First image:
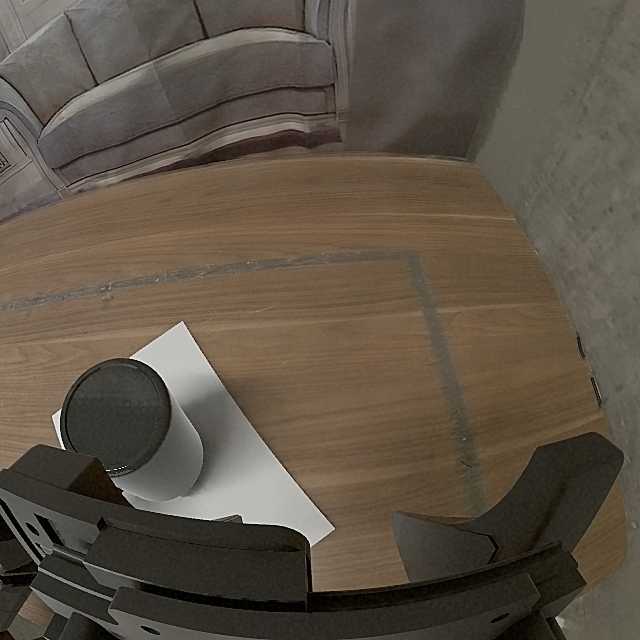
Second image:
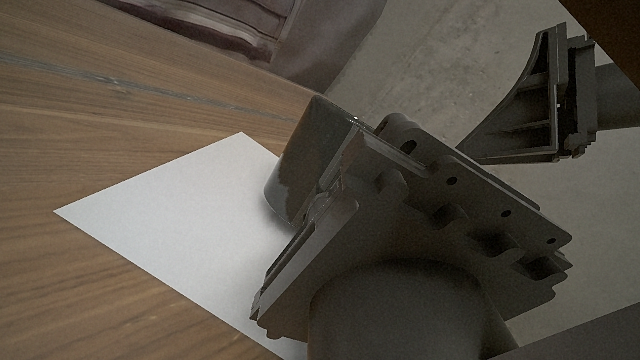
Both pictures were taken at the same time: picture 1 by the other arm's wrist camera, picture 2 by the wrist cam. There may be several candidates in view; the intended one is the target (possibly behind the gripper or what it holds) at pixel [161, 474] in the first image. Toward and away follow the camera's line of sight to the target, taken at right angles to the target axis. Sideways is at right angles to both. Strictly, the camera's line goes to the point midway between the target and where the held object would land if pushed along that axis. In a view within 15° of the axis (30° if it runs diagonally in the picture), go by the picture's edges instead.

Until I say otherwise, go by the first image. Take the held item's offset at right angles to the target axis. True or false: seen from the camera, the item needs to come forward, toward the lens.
False
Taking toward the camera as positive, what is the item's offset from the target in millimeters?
3 mm
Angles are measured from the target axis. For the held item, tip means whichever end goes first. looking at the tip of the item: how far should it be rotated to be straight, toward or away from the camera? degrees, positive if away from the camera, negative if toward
-4°
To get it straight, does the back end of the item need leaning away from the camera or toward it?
Away from the camera
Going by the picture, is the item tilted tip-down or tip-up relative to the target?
tip-down
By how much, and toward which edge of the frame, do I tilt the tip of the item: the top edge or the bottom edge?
10° toward the top edge
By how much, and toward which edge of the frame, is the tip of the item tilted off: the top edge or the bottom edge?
10° toward the bottom edge
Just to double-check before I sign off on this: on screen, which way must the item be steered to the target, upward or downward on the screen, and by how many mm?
Downward, 18 mm
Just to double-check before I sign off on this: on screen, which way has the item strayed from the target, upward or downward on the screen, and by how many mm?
Upward, 18 mm
